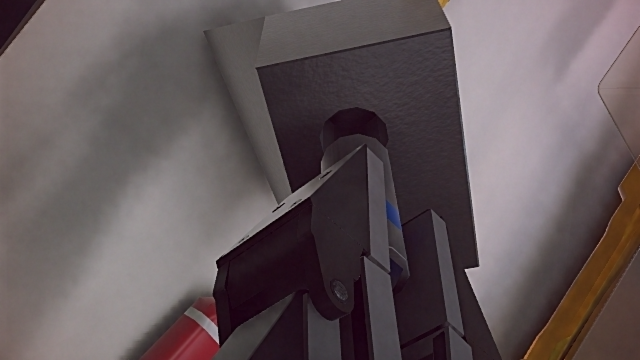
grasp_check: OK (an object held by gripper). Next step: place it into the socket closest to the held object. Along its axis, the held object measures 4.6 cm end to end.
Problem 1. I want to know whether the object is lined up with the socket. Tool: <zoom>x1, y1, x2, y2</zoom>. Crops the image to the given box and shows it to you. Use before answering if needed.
<zoom>250, 60, 410, 220</zoom>
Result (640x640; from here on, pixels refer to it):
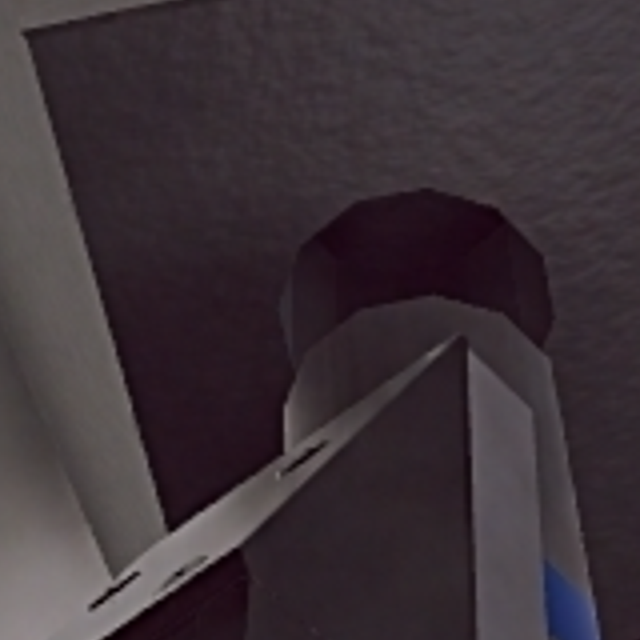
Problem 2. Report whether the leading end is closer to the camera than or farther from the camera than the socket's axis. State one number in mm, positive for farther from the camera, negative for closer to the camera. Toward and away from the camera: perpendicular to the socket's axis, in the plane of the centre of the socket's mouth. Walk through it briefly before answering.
Leading end at (422, 411), socket at (416, 313)
Gap along the axis ≈ 12.9 mm
Pushed straight in, it lands at (414, 324)
Its miss has a component of 11.1 px farther from the camera
Scale that way ≈ 11.74 px/mm
Offset = 11.1 / 11.74 = 0.9 mm
Answer: 0.9
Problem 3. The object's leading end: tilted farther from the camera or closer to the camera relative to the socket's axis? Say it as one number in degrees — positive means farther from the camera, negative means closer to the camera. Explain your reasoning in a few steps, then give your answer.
Leading end at (422, 411)
10 mm back along its center line: (430, 493)
If it were straight, that would be at (429, 486)
The difference has a component of 7.3 px farther from the camera
At about 12.47 px/mm, that's 7.3 / 12.47 = 0.6 mm
Its rear end leans asin(0.6 / 10) = 3° that way, so its leading end points closer to the camera
Answer: -3
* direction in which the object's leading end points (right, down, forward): [-0.01, -0.58, 0.82]
